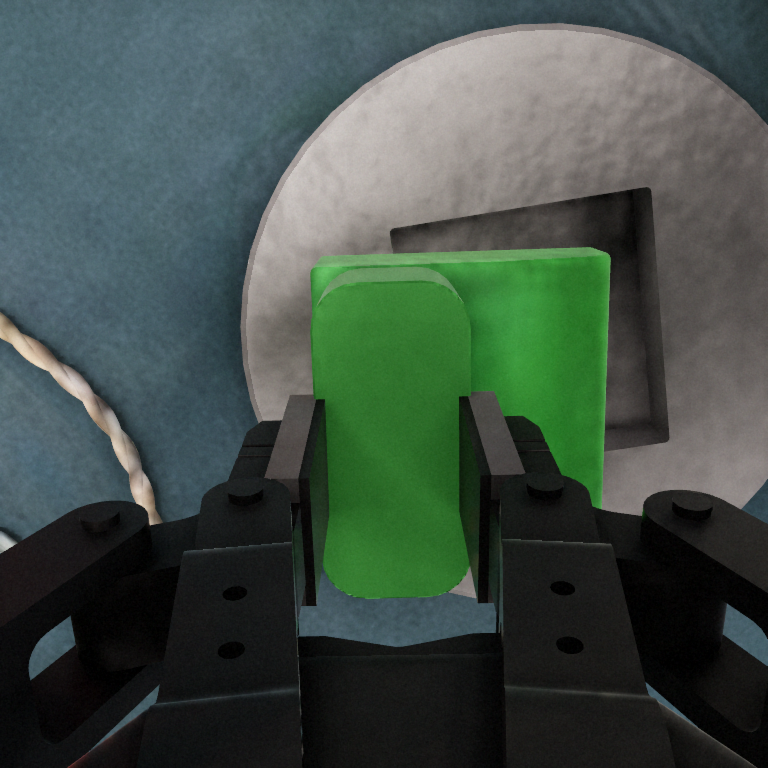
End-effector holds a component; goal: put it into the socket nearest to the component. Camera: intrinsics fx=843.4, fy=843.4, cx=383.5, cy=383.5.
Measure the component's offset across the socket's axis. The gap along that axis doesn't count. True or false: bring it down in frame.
False
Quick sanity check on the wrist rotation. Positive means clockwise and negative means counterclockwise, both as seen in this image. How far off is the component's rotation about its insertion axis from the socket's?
7.3°
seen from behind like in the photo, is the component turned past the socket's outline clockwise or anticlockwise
clockwise
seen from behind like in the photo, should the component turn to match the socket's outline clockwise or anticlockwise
anticlockwise
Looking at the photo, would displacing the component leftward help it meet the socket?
No
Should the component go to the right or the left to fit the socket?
It should go to the right.
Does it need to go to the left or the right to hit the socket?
right
